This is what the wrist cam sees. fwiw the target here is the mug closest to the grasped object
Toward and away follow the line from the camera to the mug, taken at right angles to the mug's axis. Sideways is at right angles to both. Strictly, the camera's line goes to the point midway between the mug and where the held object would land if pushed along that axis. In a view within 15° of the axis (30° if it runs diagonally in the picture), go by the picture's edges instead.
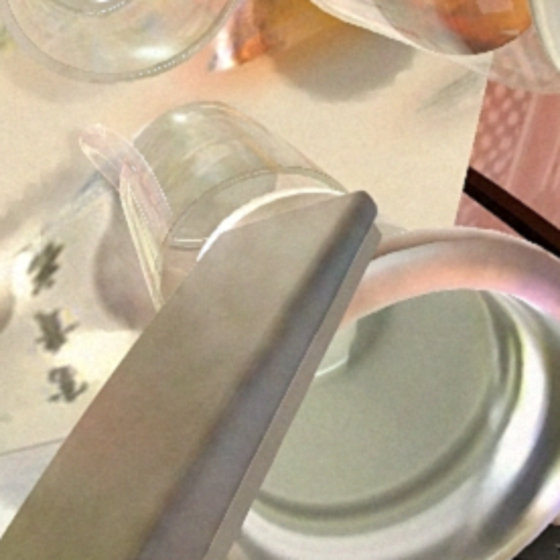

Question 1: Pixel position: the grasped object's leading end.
(297, 292)
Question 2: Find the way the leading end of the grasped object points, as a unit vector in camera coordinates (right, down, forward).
[-0.31, -0.50, 0.81]
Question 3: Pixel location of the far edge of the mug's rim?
(309, 334)
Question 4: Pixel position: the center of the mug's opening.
(266, 273)
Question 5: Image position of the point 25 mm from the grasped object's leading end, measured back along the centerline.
(328, 337)
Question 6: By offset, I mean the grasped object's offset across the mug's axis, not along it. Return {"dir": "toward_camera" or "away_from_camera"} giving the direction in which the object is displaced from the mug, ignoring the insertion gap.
{"dir": "toward_camera"}
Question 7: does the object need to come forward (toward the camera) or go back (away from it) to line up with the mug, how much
back, 18.9 mm
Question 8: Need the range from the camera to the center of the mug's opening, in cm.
18.4 cm
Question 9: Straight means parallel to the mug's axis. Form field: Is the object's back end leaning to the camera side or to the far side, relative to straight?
The back end leans 14° to the camera side.
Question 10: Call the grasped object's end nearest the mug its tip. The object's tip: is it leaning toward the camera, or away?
away
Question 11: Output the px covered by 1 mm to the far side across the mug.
2.4
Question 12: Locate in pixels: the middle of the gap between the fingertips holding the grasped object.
(444, 425)
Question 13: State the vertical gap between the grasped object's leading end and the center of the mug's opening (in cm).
3.61
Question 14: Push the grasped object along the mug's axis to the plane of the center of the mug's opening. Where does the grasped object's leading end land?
(249, 226)
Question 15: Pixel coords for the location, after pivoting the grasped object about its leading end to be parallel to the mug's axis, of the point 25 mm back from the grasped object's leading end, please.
(342, 354)
